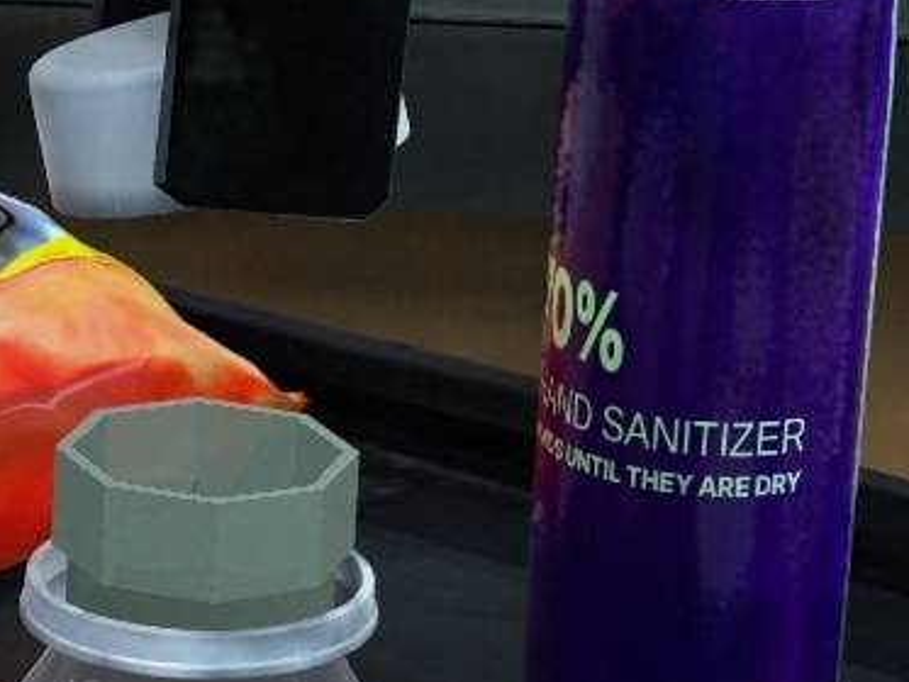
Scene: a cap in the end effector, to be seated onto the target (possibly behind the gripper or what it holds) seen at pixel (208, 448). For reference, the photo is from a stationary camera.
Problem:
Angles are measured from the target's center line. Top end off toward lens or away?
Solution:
away

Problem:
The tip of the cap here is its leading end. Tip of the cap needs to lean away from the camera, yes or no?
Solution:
Yes

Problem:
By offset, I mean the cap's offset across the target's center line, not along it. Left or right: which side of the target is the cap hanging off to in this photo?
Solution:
right

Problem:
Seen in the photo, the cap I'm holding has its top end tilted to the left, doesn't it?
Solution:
Yes

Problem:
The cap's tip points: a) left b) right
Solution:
b

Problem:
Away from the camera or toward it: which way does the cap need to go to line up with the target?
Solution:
toward

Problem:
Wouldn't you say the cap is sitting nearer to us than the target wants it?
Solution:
No
